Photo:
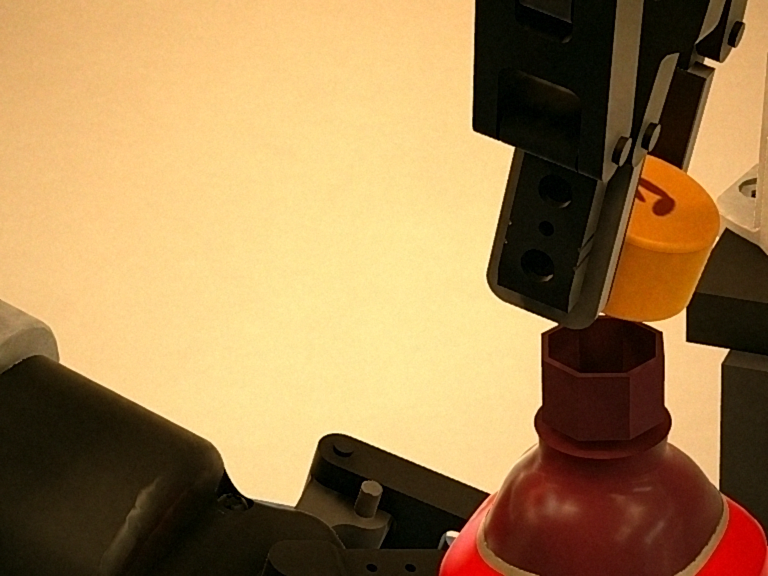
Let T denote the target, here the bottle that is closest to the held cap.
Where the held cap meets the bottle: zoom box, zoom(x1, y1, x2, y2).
zoom(448, 120, 768, 440)
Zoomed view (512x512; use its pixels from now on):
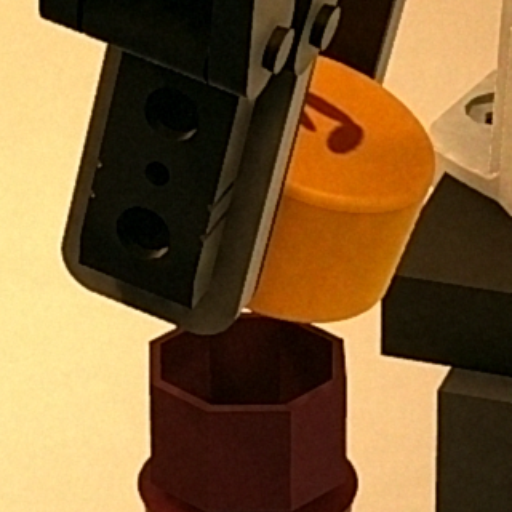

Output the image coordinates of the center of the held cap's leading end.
(265, 240)

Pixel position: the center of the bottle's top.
(247, 360)

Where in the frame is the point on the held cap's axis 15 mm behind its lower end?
(308, 140)

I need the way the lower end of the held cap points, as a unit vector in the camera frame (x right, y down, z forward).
[-0.29, 0.76, 0.58]

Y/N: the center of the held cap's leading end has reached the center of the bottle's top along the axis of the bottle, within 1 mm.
No

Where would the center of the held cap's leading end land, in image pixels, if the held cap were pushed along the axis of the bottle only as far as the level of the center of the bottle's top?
(265, 365)

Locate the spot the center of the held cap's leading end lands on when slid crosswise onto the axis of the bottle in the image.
(246, 235)

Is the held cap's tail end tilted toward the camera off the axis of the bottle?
Yes

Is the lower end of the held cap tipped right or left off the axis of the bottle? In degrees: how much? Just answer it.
Left, 20°

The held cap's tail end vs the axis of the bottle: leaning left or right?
Right

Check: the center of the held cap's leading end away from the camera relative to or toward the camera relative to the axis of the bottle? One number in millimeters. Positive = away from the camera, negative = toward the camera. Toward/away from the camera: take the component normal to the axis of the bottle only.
-1.1

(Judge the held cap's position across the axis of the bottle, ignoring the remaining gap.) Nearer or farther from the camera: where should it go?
farther

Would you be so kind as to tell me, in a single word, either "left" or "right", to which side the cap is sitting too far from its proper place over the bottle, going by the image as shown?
right

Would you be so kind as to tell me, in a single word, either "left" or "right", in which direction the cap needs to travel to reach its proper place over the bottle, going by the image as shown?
left
